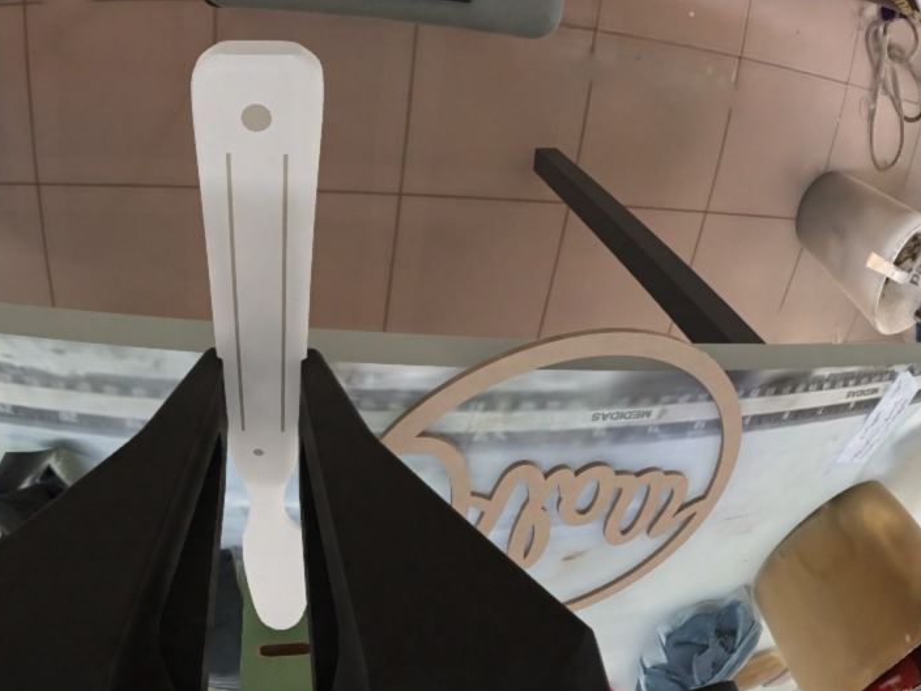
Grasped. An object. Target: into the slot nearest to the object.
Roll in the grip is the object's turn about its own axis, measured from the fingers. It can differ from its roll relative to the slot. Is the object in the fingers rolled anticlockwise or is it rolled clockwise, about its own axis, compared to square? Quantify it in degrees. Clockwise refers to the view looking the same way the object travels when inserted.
1.3° clockwise

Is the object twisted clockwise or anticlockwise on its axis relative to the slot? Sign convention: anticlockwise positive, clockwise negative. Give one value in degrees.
-1.7

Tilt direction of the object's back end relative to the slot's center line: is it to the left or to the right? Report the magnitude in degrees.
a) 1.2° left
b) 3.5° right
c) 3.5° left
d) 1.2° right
b

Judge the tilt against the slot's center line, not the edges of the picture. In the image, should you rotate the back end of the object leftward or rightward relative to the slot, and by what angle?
Leftward, 3.5°

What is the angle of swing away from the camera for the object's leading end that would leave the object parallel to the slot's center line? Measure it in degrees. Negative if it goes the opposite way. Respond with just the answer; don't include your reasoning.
-13.6

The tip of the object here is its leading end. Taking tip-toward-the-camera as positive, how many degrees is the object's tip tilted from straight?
-13.6 degrees
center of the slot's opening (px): x=285, y=649
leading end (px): x=280, y=627
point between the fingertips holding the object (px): x=263, y=373
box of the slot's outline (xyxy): [259, 643, 310, 656]
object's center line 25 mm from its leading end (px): x=279, y=602

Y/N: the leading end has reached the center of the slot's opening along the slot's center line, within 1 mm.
no
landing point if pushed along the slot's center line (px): x=285, y=649
